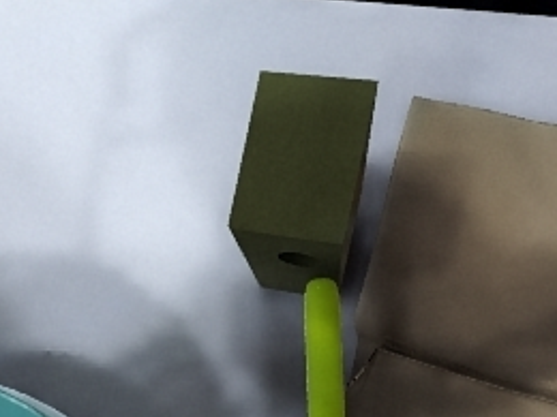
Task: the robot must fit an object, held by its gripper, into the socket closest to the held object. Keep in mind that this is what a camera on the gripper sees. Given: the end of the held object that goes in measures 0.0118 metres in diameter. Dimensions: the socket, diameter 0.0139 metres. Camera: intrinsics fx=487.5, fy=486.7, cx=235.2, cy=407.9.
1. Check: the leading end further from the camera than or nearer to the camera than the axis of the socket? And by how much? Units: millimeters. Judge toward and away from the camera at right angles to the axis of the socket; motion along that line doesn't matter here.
Hard to tell from this view: probably between 1.0 mm nearer and 10.0 mm further. A closer look or another angle would help.
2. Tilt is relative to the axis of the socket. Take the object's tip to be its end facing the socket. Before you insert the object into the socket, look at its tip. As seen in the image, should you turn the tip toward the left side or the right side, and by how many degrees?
The right side, 15 degrees
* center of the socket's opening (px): (299, 260)
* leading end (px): (320, 280)
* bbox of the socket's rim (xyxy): [277, 252, 320, 267]
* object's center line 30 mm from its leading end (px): (325, 371)
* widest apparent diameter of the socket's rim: 44 px
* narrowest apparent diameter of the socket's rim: 13 px
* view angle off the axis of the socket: 74°
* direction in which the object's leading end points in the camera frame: [-0.05, -1.00, 0.00]
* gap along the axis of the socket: 3.6 mm
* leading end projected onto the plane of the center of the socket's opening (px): (323, 270)
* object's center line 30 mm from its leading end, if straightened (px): (301, 369)
